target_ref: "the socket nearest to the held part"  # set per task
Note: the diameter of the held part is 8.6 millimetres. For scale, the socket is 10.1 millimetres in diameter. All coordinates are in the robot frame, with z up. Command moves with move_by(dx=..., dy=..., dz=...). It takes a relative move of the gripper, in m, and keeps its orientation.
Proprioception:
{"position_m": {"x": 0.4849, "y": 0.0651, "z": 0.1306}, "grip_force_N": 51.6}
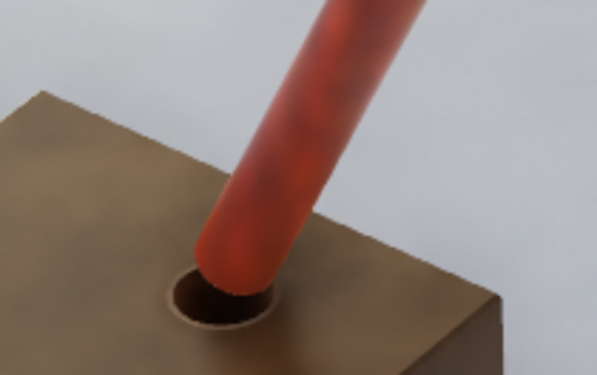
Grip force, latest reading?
51.6 N
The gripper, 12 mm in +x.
move_by(dx=0.0120, dy=0.0000, dz=0.0000)
